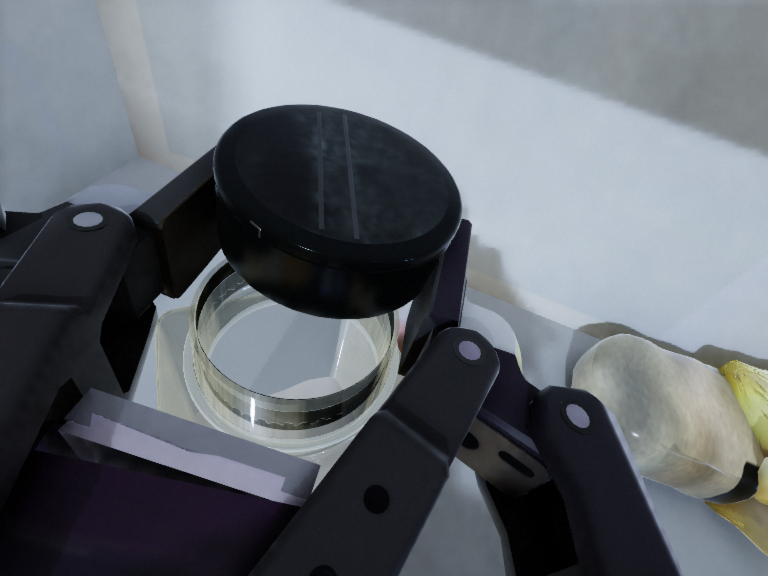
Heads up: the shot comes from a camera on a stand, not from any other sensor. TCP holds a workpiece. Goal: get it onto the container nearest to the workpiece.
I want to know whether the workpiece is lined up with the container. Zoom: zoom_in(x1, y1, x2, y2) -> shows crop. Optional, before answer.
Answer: zoom_in(50, 140, 470, 560)
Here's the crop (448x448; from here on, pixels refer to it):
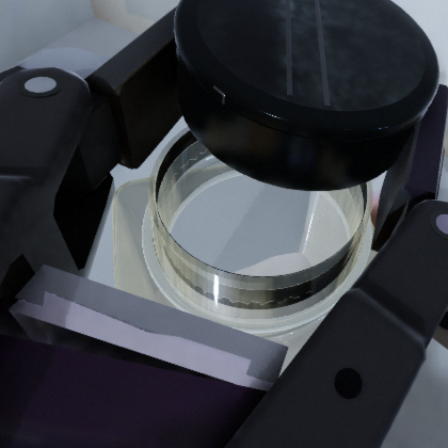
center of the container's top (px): (267, 179)
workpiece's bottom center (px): (302, 98)
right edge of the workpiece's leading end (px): (408, 118)
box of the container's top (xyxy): [148, 105, 373, 283]
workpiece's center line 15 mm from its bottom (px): (314, 47)
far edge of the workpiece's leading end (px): (308, 32)
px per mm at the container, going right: 4.6
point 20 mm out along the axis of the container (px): (273, 115)
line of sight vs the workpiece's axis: 48°
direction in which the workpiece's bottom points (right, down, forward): [-0.27, 0.62, 0.74]
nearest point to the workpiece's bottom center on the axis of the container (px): (270, 153)
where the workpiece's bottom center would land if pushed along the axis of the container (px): (298, 124)
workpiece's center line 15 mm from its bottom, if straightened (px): (310, 45)

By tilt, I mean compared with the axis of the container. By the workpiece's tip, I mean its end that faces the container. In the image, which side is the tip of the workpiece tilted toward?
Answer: Left

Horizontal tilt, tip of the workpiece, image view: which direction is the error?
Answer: Left

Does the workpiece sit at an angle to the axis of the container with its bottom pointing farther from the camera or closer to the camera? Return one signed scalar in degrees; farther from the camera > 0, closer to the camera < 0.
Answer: 1

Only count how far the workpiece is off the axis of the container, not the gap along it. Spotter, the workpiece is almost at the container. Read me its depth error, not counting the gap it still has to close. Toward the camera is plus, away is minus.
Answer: -18.7 mm

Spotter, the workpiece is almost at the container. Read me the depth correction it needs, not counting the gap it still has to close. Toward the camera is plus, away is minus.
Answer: +18.7 mm
